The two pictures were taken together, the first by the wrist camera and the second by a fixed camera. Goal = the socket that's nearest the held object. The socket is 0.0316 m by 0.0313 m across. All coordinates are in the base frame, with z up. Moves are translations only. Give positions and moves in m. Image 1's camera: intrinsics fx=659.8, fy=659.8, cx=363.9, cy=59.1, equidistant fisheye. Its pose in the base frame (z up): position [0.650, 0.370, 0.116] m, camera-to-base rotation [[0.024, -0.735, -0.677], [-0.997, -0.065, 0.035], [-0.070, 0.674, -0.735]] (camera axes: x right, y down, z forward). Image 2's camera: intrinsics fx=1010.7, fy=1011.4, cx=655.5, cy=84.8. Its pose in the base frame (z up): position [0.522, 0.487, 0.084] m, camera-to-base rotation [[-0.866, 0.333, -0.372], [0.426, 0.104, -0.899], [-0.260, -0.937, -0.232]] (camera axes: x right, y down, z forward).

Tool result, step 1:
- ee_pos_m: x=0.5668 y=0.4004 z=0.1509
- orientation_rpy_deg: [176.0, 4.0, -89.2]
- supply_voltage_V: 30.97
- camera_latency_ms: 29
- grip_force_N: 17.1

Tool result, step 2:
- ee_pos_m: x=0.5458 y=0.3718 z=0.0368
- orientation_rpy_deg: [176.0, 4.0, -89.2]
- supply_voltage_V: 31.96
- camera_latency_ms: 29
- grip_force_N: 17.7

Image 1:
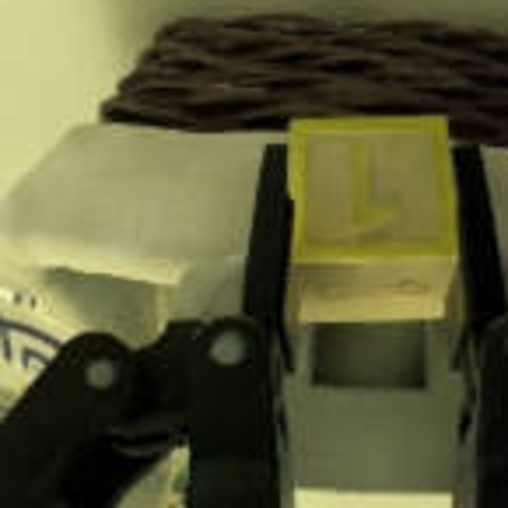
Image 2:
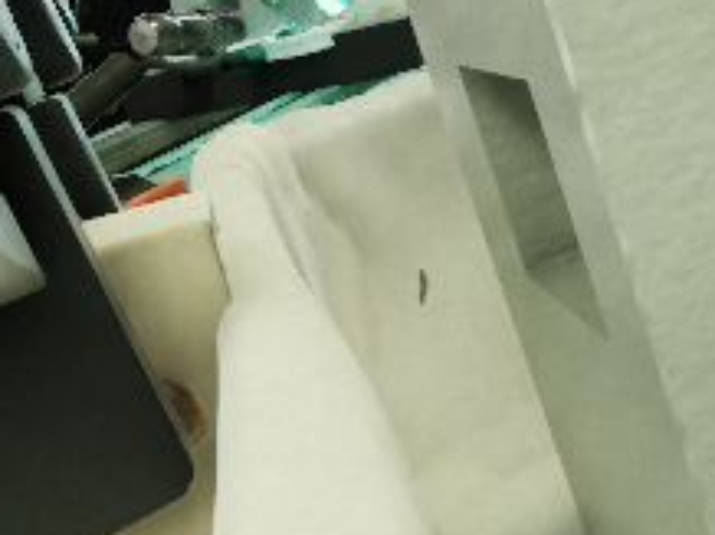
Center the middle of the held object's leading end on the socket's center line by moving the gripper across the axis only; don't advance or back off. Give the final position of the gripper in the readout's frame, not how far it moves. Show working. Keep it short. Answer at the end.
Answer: Now at x=0.5458 y=0.3718 z=0.0368
Move by x=0.0000 y=-0.0019 z=0.0018
x: 0.5458 + 0.0000 = 0.5458
y: 0.3718 - 0.0019 = 0.3699
z: 0.0368 + 0.0018 = 0.0386
Answer: x=0.5458 y=0.3699 z=0.0386
